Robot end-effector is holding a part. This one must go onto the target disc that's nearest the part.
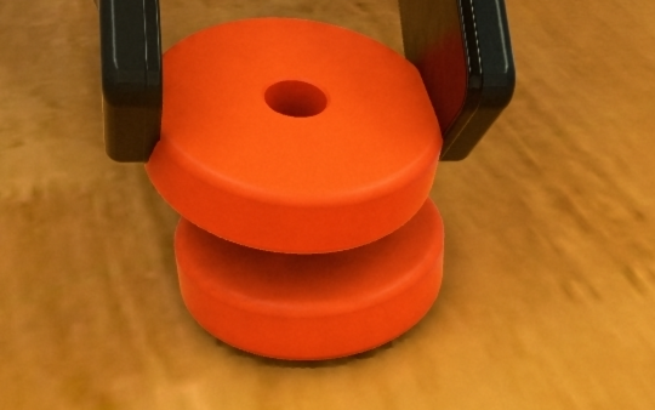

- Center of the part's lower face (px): (288, 157)
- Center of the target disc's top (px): (308, 222)
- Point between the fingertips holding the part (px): (305, 141)
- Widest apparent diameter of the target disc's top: 270 px
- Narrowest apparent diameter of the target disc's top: 154 px
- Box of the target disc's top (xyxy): [175, 152, 443, 307]
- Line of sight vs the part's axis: 51 deg
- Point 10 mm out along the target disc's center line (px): (305, 160)
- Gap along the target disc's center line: 12.5 mm
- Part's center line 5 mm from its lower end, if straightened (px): (286, 123)
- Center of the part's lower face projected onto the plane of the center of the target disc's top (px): (293, 235)
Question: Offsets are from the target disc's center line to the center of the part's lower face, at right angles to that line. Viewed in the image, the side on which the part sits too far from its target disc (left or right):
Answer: Left
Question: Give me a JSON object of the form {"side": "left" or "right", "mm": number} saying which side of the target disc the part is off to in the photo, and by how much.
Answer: {"side": "left", "mm": 2.2}
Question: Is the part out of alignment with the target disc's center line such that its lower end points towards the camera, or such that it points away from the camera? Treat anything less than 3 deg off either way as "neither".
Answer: Away
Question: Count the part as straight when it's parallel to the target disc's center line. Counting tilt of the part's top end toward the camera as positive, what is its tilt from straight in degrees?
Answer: 8°
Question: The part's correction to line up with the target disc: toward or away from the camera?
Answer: Away
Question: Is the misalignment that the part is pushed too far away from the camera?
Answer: No
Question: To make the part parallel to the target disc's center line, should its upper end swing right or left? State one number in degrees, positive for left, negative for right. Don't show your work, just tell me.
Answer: 8
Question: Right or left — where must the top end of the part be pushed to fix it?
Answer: It must be pushed to the left.
